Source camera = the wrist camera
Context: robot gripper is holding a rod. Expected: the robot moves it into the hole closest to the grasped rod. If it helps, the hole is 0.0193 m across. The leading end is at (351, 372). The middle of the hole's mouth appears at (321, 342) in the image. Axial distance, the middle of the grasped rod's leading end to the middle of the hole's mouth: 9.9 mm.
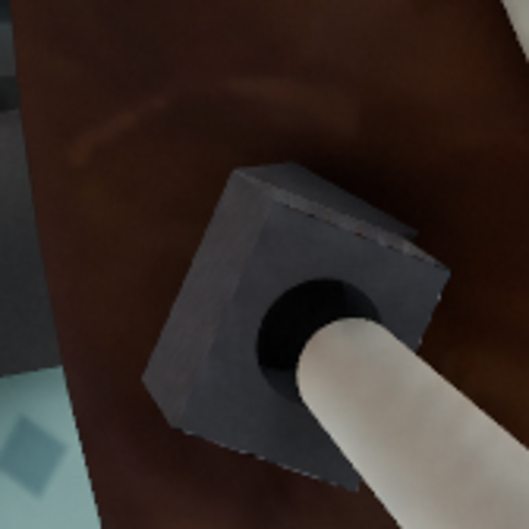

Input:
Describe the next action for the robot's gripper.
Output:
Tilt the rod's rear end 4° to the right and 4° toward the bottom of the picture, pivoting on its leading end. Shift the rod 2.2 mm to the left and 2.4 mm toward the top of the picture. Then slide it straight in.
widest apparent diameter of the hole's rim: 133 px
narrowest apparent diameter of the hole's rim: 123 px
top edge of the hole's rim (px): (320, 278)
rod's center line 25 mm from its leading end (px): (380, 402)
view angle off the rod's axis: 13°
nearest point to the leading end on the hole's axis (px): (335, 357)
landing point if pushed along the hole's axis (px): (335, 357)
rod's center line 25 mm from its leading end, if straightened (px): (394, 413)
